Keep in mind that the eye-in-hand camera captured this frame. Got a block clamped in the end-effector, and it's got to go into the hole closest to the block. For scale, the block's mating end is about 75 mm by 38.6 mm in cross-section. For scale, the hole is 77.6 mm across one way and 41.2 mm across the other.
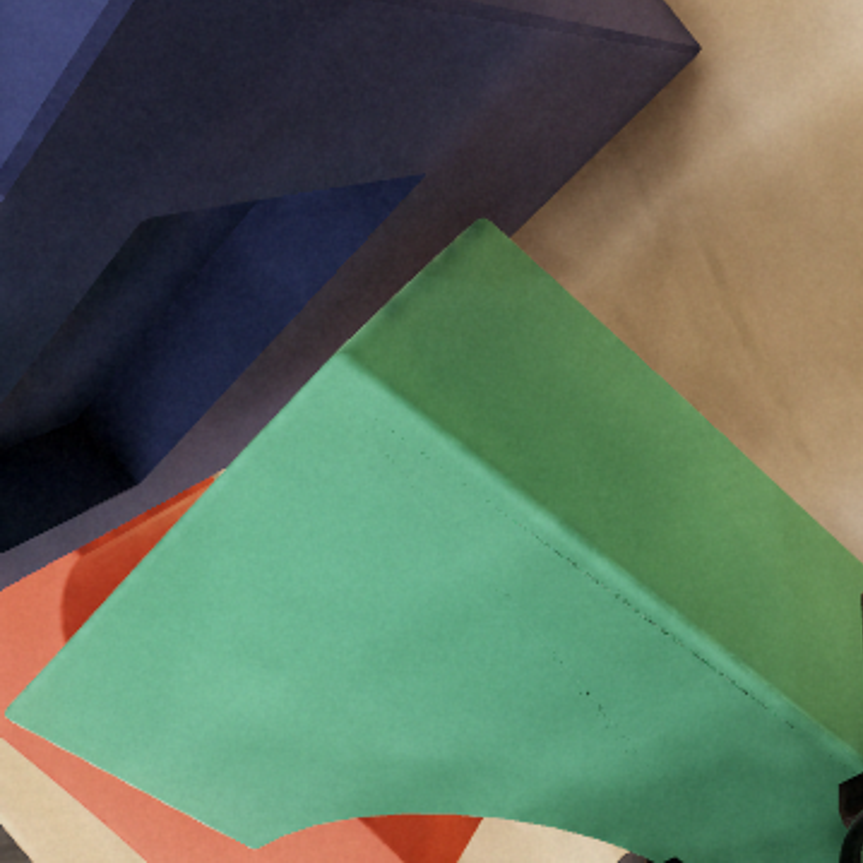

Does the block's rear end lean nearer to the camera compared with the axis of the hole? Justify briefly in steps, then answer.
If it were straight, the block would be seen about 81° from end-on
It's seen about 89° from end-on
Its rear end leans 89 - 81 = 8° further from the camera, so its leading end points nearer to the camera
So: No
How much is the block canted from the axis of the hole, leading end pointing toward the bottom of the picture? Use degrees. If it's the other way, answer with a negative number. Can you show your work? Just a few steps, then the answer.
Leading end at (244, 453)
50 mm back along its center line: (553, 666)
If it were straight, that would be at (520, 731)
The difference has a component of 71.6 px toward the top of the picture
At about 7.94 px/mm, that's 71.6 / 7.94 = 9.0 mm
Its rear end leans asin(9.0 / 50) = 10° that way, so its leading end points toward the bottom of the picture
So: +10
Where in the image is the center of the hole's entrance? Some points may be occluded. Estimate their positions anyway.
(139, 396)
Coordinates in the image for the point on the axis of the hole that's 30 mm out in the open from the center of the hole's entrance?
(318, 573)
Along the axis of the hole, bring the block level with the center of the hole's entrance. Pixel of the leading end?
(165, 374)
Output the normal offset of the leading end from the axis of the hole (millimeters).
4.2
